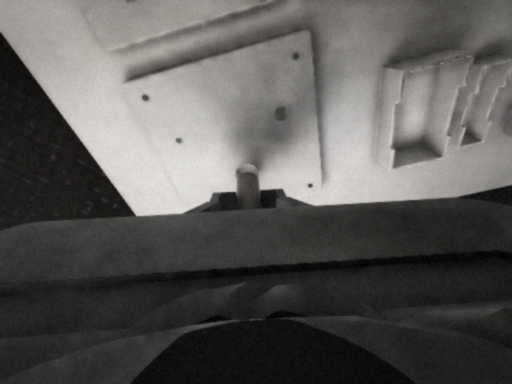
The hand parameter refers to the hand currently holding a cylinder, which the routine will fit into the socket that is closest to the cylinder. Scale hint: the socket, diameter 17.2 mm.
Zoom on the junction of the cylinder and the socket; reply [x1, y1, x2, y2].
[220, 150, 320, 250]
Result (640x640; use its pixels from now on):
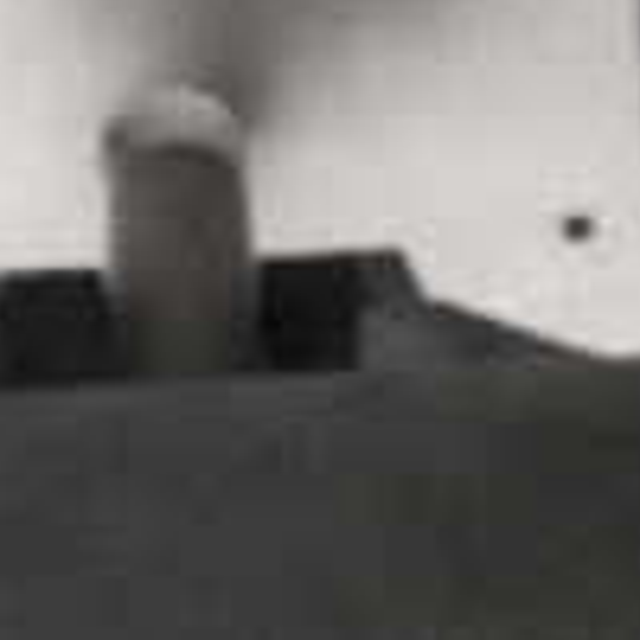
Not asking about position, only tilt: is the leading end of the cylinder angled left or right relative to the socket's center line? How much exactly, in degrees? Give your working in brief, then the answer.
Leading end at (177, 197)
30 mm back along its center line: (187, 372)
If it were straight, that would be at (190, 361)
The difference has a component of 4.2 px left
At about 10.36 px/mm, that's 4.2 / 10.36 = 0.4 mm
Its rear end leans asin(0.4 / 30) = 1° that way, so its leading end points right
So: right, 1 degree
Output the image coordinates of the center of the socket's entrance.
(174, 156)
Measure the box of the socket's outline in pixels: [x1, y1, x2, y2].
[101, 91, 247, 218]
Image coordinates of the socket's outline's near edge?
(169, 90)
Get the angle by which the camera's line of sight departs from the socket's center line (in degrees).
30 degrees
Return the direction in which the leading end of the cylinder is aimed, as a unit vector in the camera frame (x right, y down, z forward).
[-0.06, -0.60, 0.80]
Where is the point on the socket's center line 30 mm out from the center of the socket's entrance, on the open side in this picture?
(186, 307)
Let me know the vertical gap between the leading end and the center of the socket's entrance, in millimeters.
6.7 mm
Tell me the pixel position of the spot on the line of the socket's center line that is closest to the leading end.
(176, 186)
